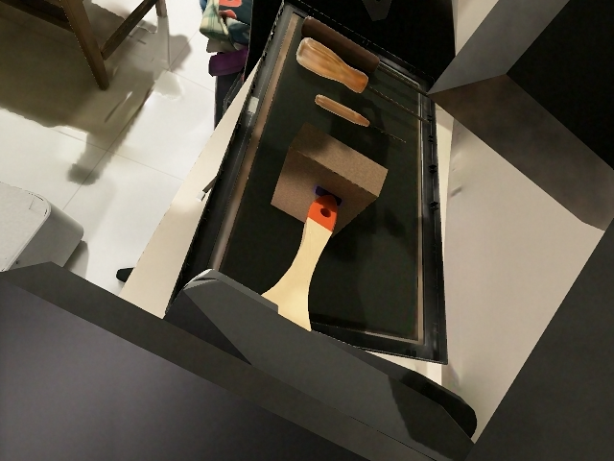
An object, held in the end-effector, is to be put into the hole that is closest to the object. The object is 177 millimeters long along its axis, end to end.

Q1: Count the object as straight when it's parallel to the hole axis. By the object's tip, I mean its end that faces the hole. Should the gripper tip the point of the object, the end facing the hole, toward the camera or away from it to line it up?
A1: Toward the camera

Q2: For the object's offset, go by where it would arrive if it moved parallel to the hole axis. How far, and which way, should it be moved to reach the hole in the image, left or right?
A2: 2.6 mm left

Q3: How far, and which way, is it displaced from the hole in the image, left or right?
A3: 2.6 mm right

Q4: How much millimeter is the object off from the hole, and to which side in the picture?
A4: 2.6 mm to the right
